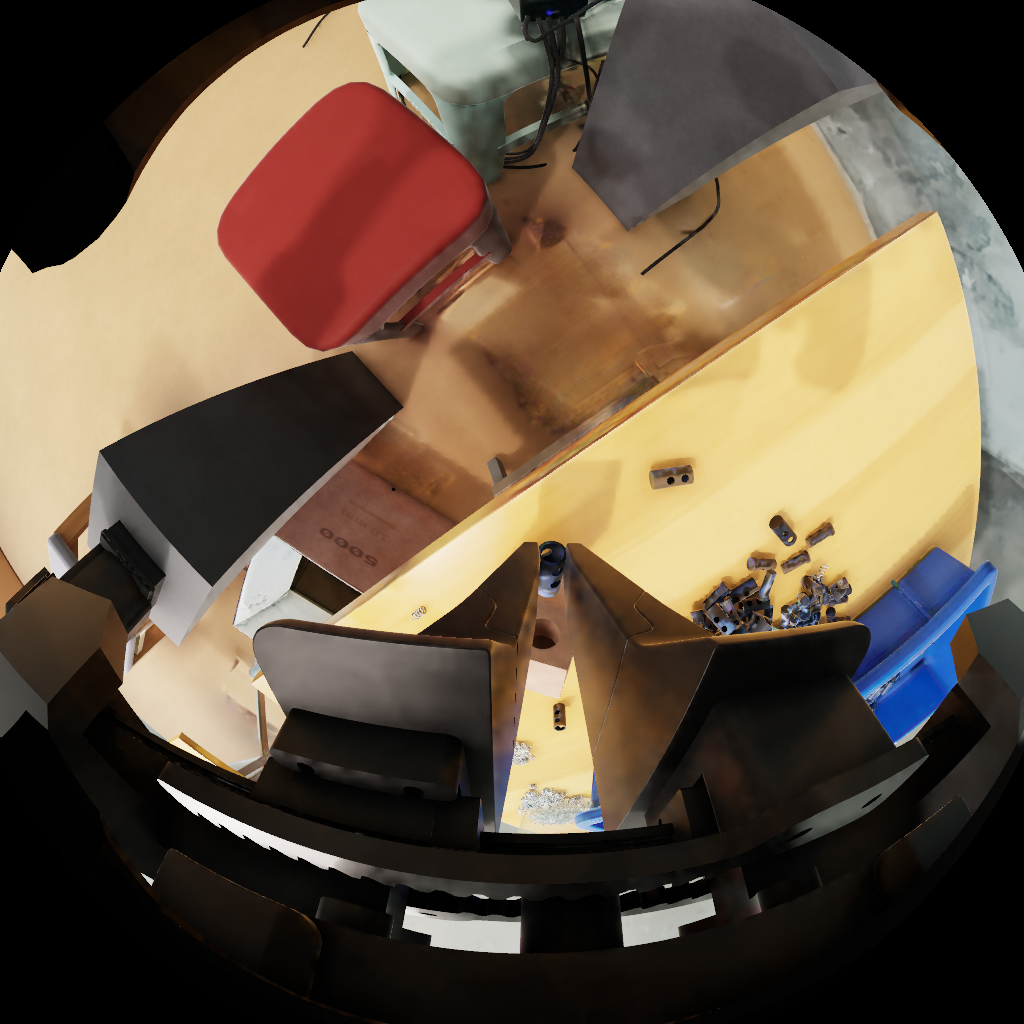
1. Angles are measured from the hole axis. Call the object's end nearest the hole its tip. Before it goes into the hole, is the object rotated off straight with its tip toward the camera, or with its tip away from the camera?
It's rotated with its tip away from the camera.
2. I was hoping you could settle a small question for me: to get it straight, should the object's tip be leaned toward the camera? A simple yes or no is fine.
Yes
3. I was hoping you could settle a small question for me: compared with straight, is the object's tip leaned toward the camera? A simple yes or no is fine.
No
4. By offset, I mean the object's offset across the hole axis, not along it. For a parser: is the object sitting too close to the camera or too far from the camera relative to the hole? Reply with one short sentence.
It is too far from the camera.
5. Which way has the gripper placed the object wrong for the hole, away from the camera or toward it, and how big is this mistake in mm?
Away from the camera, 8.9 mm.
